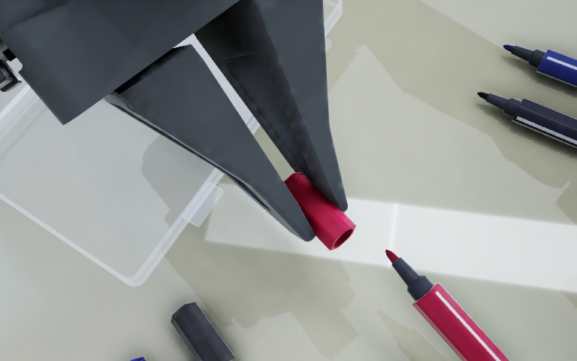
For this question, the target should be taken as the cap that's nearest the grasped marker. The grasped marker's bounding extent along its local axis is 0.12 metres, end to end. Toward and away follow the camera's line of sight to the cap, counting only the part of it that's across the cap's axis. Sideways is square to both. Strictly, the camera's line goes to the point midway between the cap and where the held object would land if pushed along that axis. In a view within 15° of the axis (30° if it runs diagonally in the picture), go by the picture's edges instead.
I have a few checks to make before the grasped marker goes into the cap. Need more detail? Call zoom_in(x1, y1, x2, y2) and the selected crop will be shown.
zoom_in(300, 130, 500, 330)
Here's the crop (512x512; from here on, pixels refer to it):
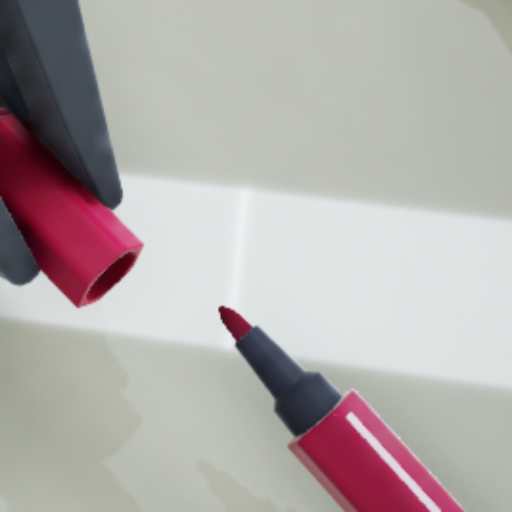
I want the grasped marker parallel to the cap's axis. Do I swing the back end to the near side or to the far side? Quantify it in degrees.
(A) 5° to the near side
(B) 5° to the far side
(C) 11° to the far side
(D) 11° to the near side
D
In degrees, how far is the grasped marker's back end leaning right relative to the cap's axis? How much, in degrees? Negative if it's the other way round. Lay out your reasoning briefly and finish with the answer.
Leading end at (219, 306)
20 mm back along its center line: (333, 433)
If it were straight, that would be at (341, 427)
The difference has a component of 9.0 px left
At about 8.46 px/mm, that's 9.0 / 8.46 = 1.1 mm
Its back end leans asin(1.1 / 20) = 3° that way, so its leading end points right
=> -3
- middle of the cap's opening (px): (111, 276)
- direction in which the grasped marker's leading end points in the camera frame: [-0.65, -0.73, 0.19]
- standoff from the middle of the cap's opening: 11.6 mm
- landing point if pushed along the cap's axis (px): (153, 240)
